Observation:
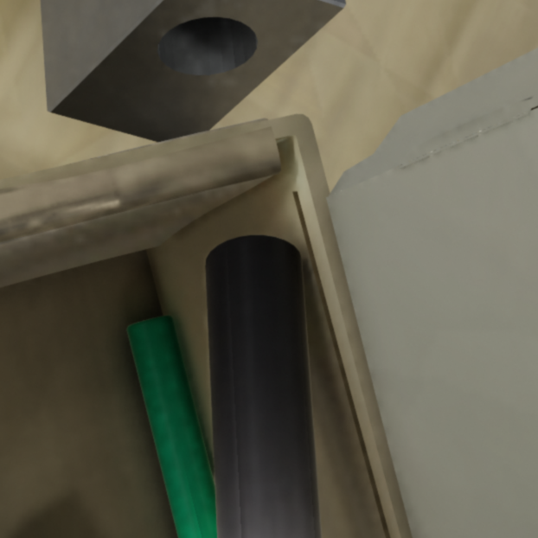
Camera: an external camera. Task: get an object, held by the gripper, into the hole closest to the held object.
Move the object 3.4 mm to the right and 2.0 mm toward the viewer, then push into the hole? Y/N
No. That move goes the wrong way. Tilt the object's back end 3° to the right, pivoting on its leading end. Move the object 3.4 mm to the left and 2.0 mm toward the viewer. Then slide it straight in.
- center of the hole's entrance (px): (207,46)
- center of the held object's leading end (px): (253,258)
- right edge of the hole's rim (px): (257,40)
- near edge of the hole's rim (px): (204,17)
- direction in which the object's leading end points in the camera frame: [-0.06, -0.80, 0.60]
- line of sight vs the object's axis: 59°
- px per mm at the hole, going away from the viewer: 3.5
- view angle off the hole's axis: 55°
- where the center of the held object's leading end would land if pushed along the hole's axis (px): (229,51)
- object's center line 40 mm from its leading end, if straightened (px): (281,497)
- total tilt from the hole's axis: 3°
